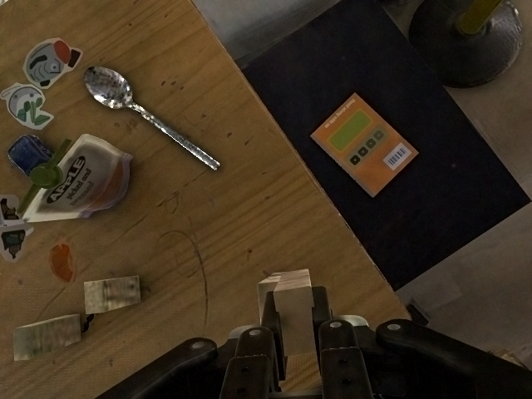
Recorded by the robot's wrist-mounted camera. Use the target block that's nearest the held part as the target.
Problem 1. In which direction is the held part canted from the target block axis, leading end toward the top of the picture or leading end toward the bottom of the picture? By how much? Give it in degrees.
Up, 2°
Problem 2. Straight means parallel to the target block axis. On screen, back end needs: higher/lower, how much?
Higher, 2°
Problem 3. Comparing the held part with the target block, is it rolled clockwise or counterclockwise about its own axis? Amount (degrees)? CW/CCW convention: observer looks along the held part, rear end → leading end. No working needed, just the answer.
Counterclockwise, 3°
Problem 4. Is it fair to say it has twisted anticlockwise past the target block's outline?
Yes
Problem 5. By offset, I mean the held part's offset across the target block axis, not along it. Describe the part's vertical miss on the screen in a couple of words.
Too far up
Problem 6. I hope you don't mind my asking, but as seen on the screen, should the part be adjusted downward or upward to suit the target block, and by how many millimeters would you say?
Downward, 7 mm
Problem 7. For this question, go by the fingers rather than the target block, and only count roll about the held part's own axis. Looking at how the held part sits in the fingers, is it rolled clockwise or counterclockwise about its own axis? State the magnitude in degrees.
Counterclockwise, 3°
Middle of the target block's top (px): x=271, y=304
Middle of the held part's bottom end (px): x=298, y=292
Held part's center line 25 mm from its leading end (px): x=298, y=299
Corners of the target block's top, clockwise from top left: x=256, y=283, x=281, y=280, x=286, y=324, x=260, y=327
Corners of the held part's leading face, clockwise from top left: x=281, y=272, x=308, y=268, x=316, y=313, x=289, y=317
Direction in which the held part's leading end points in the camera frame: [0.08, 0.08, 0.99]
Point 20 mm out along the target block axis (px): x=268, y=308
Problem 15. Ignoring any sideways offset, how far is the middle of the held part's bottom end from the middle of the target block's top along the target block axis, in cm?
Unclear from nearly end-on: probably 0 to 2 cm. A side view would settle it.
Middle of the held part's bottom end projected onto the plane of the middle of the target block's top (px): x=299, y=291
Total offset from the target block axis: 1.8 cm
